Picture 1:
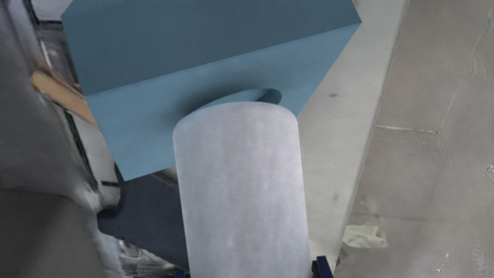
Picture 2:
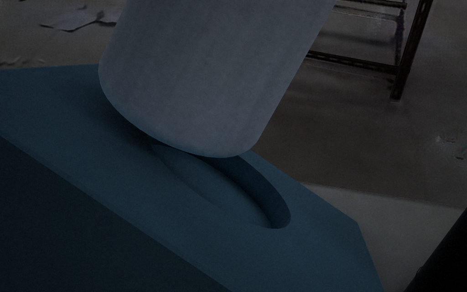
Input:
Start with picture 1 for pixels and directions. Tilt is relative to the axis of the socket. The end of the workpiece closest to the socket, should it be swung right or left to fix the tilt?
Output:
It should be swung left.

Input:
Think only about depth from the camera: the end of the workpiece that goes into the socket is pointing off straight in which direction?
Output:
Away from the camera

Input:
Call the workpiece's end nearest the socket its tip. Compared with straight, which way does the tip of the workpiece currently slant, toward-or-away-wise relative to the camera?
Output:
Away from the camera

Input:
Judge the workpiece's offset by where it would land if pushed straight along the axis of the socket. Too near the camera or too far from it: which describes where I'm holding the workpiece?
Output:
Too near the camera.
